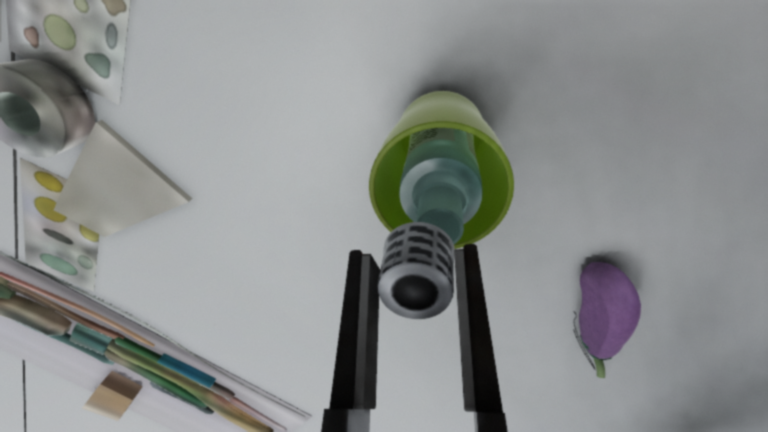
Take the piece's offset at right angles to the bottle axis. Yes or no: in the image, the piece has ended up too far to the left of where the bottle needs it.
Yes
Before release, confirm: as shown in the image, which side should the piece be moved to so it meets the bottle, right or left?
Right
